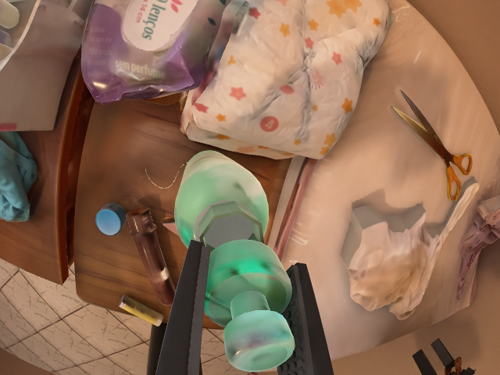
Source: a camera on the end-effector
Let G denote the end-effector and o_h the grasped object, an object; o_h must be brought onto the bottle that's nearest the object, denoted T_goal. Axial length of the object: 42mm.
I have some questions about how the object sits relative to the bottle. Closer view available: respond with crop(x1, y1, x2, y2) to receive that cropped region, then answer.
crop(100, 125, 350, 375)
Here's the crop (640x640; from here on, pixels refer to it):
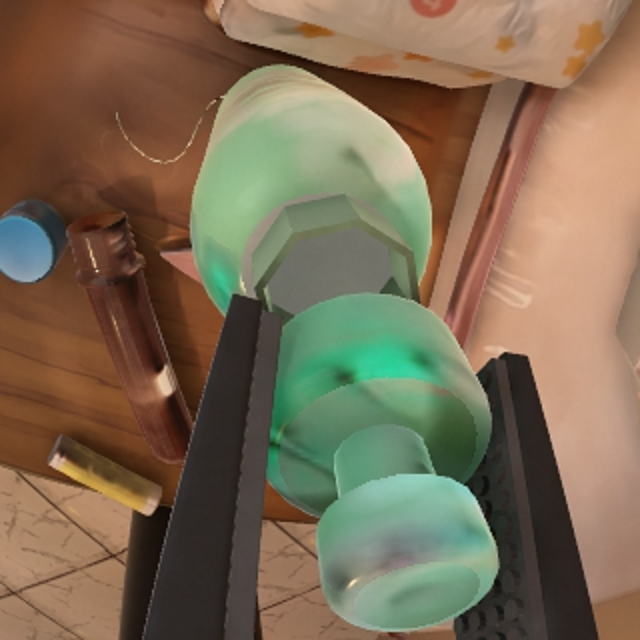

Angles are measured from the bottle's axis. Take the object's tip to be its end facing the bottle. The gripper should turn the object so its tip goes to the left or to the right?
So the tip goes to the left.

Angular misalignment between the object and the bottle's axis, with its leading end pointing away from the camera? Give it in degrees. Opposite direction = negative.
-0.2

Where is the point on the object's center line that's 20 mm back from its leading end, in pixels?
[382, 465]

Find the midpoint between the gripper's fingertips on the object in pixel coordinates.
[368, 373]

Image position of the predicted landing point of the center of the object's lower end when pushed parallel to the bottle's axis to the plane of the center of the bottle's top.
[354, 362]

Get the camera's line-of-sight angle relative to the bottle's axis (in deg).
28.0 deg

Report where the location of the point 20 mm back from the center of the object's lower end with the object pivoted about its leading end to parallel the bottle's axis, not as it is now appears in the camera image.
[392, 461]

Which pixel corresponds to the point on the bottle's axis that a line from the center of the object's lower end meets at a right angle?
[347, 317]

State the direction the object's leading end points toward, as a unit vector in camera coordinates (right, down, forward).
[-0.17, -0.24, 0.95]

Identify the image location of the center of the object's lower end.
[361, 382]

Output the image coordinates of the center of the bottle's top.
[340, 299]

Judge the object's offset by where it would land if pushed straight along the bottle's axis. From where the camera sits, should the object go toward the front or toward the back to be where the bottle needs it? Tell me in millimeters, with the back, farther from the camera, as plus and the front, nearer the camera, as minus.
-12.4 mm

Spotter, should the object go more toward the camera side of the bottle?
Yes

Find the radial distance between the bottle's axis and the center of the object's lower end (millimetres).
12.5 mm
